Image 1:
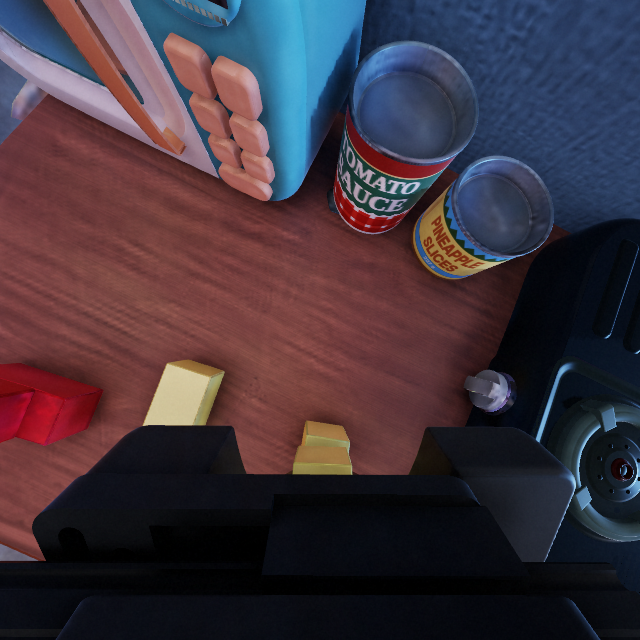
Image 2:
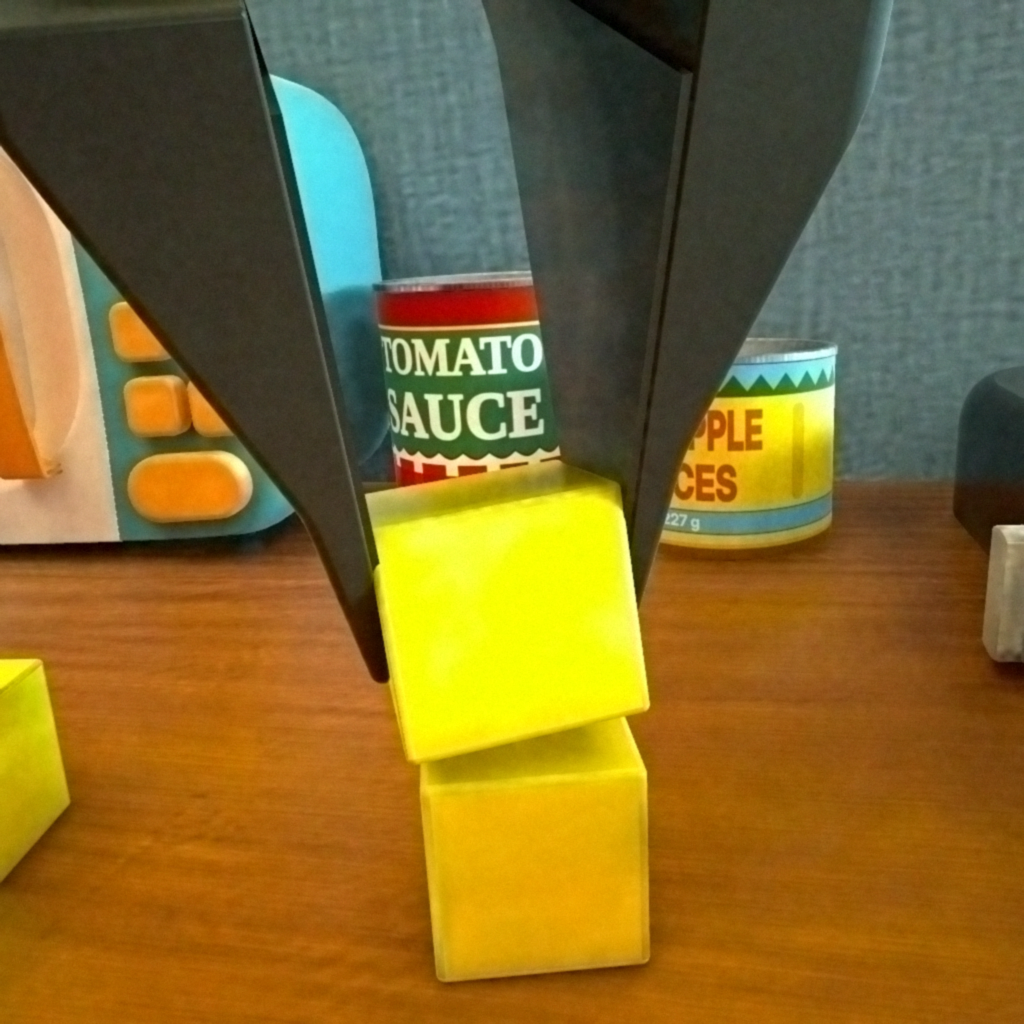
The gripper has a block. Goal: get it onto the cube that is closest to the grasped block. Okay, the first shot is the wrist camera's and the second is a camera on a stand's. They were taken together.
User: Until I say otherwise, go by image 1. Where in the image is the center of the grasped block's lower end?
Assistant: x=321, y=471
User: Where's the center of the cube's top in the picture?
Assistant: x=324, y=462
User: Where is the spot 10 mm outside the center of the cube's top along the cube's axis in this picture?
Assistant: x=326, y=470
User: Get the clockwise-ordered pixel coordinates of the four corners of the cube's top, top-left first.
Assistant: x=306, y=434, x=350, y=441, x=343, y=489, x=297, y=483
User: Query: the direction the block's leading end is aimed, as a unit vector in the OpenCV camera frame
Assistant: [0.00, 0.19, 0.98]
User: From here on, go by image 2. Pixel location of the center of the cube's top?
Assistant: x=524, y=724
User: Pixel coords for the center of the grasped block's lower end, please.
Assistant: x=509, y=700
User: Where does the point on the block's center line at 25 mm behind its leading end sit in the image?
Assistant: x=480, y=520
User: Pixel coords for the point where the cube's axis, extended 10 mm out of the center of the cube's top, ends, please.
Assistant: x=520, y=658
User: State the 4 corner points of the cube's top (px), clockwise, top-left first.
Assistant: x=420, y=686, x=609, y=671, x=650, y=770, x=418, y=791
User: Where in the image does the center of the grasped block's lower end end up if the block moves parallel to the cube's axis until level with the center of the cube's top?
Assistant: x=511, y=737
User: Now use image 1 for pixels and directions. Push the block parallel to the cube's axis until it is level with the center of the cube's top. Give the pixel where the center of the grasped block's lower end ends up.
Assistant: x=320, y=466
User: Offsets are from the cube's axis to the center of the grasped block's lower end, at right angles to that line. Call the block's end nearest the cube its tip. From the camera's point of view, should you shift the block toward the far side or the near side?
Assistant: The near side
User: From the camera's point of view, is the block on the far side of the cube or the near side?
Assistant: The far side
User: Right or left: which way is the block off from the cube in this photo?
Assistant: It's off to the left.
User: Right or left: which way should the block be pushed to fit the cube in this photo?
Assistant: It should be pushed to the right.
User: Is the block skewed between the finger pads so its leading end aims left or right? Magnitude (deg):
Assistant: Unclear from this view: somewhere between 30 degrees left and 9 degrees right. A closer look or another angle would help.
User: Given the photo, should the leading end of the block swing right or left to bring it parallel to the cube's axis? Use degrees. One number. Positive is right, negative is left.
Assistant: -3
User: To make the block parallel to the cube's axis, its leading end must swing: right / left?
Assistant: left
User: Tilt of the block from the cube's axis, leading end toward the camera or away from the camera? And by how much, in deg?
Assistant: away, 7 degrees
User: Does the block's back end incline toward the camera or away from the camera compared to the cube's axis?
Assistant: toward
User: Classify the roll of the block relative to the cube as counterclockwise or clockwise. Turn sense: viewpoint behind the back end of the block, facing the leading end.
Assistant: counterclockwise
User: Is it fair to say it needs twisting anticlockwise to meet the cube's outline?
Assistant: No
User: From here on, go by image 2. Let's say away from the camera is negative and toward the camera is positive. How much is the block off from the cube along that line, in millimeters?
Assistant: +3.3 mm
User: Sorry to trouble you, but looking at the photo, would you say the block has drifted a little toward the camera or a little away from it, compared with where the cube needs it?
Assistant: toward
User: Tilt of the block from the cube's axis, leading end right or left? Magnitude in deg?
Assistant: right, 6 degrees
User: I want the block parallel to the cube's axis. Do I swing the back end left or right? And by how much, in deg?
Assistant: right, 6 degrees
